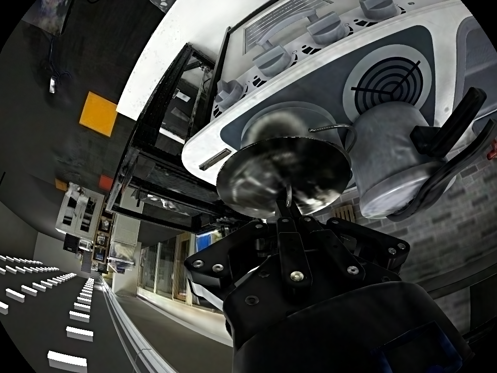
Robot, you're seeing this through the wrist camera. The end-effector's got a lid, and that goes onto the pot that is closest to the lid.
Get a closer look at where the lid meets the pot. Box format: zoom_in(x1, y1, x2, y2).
zoom_in(150, 0, 430, 280)
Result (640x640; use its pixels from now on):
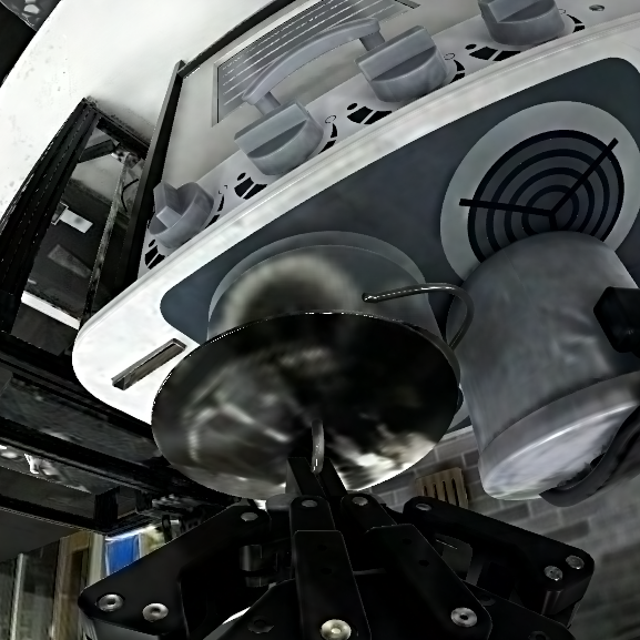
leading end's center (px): (307, 429)
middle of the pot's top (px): (332, 407)
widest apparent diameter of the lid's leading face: 307 px
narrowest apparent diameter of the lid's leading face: 186 px
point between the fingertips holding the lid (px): (307, 480)
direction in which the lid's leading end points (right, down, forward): [0.00, -0.81, 0.58]
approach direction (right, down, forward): [-0.01, -0.88, 0.48]
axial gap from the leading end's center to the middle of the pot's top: 22 mm
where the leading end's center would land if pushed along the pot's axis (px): (302, 382)
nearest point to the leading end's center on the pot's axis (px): (338, 451)

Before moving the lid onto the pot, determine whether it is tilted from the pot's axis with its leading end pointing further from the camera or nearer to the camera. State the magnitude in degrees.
7° further

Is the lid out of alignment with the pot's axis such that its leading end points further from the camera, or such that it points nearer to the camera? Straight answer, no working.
further

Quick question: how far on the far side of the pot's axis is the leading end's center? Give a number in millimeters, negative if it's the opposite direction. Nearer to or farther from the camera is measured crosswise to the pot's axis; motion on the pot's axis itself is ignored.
-23

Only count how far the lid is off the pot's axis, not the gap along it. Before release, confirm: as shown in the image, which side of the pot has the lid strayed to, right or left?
Left

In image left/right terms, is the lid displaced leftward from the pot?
Yes

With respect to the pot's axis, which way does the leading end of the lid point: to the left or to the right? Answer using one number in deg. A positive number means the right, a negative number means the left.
-1
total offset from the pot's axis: 26 mm
